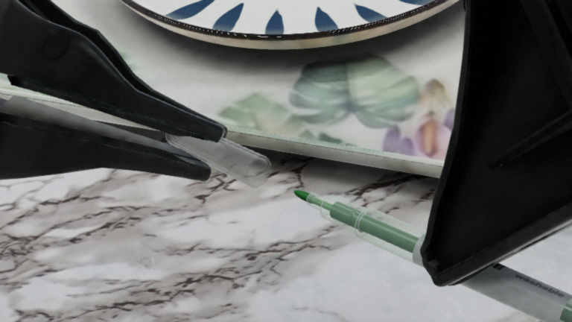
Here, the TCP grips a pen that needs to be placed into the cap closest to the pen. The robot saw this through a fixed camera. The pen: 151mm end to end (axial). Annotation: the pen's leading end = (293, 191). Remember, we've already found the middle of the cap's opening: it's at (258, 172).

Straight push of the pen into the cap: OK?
Not yet. Tilt the pen's tail end 8° closer to the camera, pivoting on its leading end. Then guide it straight in.

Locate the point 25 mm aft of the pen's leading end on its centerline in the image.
(359, 220)

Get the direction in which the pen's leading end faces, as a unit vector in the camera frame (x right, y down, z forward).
[-0.76, -0.33, 0.56]

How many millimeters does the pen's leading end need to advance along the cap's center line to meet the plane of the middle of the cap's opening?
16.7 mm

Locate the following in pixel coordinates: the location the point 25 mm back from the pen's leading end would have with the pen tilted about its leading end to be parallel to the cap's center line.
(351, 219)

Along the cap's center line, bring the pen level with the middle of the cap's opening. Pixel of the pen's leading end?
(257, 173)
